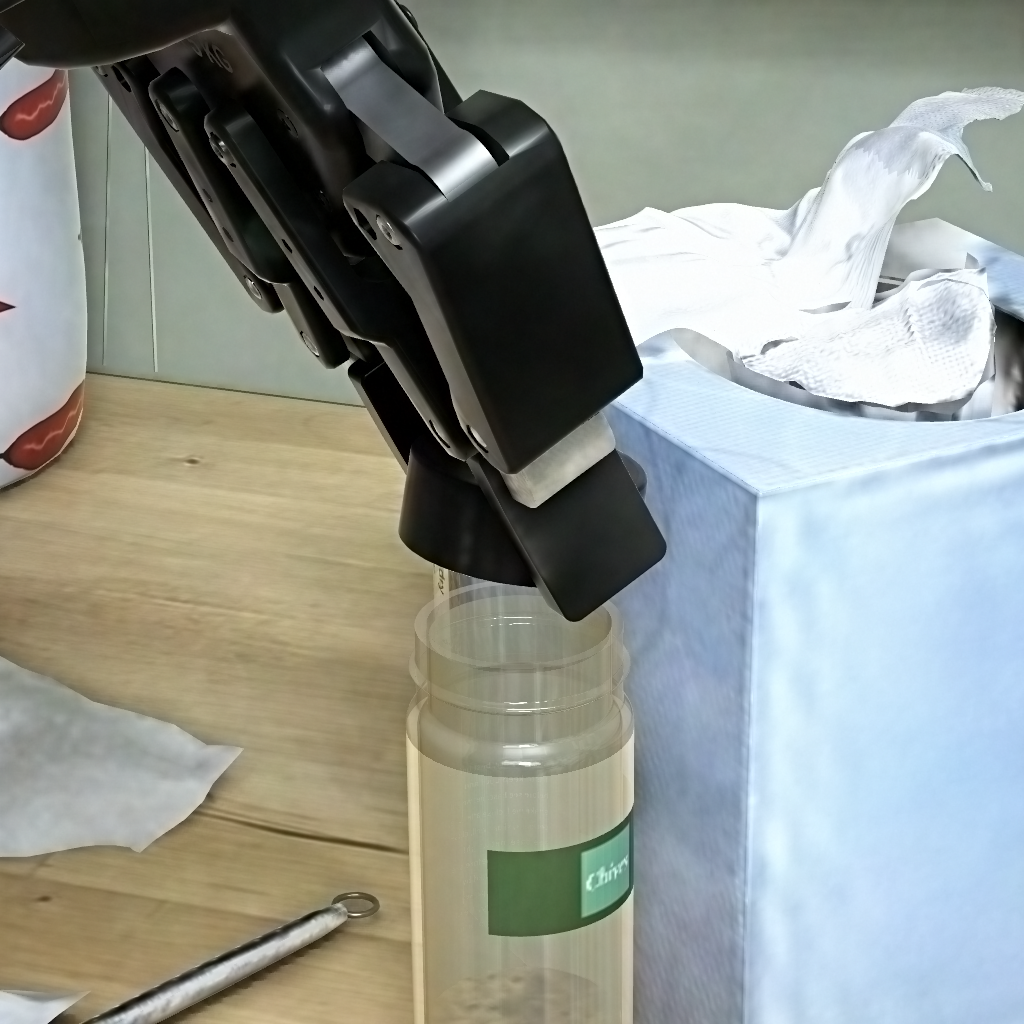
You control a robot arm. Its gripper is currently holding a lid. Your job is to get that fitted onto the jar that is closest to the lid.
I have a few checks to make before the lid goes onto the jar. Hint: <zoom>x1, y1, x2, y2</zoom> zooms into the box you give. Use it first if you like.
<zoom>210, 380, 650, 820</zoom>
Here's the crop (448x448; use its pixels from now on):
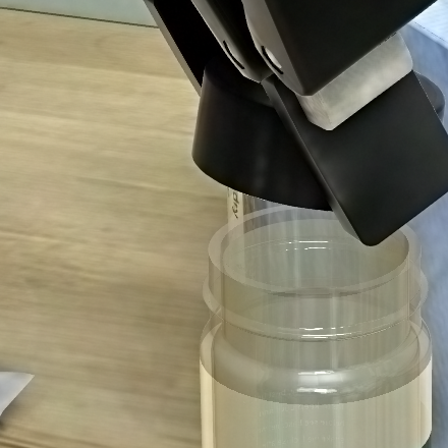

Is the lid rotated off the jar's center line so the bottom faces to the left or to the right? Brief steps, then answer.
Bottom at (313, 169)
10 mm back along its center line: (320, 113)
If it were straight, that would be at (312, 115)
The difference has a component of 8.6 px to the right
At about 5.95 px/mm, that's 8.6 / 5.95 = 1.4 mm
Its top leans asin(1.4 / 10) = 8° that way, so its bottom points to the left
So: left

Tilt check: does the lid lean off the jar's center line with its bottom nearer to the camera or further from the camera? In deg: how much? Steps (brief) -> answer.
If it were straight, the lid would be seen about 66° from end-on
It's seen about 71° from end-on
Its top leans 71 - 66 = 5° further from the camera, so its bottom points nearer to the camera
So: 5° nearer
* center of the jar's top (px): (314, 247)
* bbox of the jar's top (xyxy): [208, 203, 420, 293]
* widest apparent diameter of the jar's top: 212 px
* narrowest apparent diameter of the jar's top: 90 px
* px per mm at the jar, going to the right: 5.9
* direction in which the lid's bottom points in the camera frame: [-0.13, 0.94, 0.31]
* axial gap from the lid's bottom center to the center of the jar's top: 14.5 mm
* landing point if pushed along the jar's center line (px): (314, 247)
